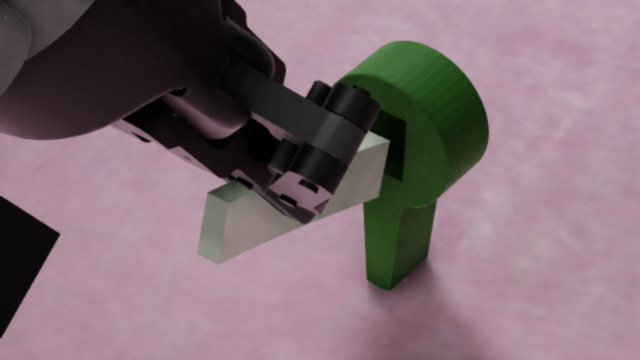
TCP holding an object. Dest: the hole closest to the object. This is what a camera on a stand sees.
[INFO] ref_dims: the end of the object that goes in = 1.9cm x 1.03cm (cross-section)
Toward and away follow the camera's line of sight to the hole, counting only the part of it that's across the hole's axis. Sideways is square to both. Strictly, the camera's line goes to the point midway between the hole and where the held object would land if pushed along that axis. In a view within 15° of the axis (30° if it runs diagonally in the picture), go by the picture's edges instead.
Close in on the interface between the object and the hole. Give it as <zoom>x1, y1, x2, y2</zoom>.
<zoom>220, 20, 560, 360</zoom>
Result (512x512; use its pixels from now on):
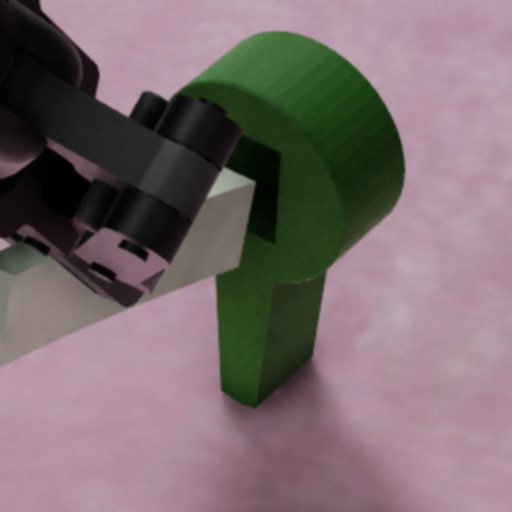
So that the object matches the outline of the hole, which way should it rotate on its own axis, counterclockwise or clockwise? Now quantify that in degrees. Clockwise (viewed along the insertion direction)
clockwise, 2°
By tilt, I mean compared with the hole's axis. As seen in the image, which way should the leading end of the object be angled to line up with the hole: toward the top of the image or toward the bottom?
top
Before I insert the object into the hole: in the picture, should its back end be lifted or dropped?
Dropped
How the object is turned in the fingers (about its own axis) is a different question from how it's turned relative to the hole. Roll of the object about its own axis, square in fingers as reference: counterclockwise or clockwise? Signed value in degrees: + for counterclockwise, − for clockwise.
-1
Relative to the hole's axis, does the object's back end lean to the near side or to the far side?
near side
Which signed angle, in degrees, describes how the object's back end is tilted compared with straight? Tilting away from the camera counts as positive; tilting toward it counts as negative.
-14°
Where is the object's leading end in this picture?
[227, 215]
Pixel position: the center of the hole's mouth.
[247, 184]
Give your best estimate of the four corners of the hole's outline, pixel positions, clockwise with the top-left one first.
[219, 123], [280, 152], [275, 244], [215, 215]
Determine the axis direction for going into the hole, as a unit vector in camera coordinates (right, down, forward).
[0.61, -0.50, 0.62]
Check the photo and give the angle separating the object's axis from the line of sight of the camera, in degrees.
38°
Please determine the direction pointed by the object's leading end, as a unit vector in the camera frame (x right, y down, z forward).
[0.59, -0.24, 0.77]
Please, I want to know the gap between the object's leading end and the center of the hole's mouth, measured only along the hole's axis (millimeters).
9 mm
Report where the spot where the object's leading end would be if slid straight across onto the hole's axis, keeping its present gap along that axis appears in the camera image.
[221, 206]
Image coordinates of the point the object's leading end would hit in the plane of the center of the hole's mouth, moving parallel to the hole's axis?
[253, 193]
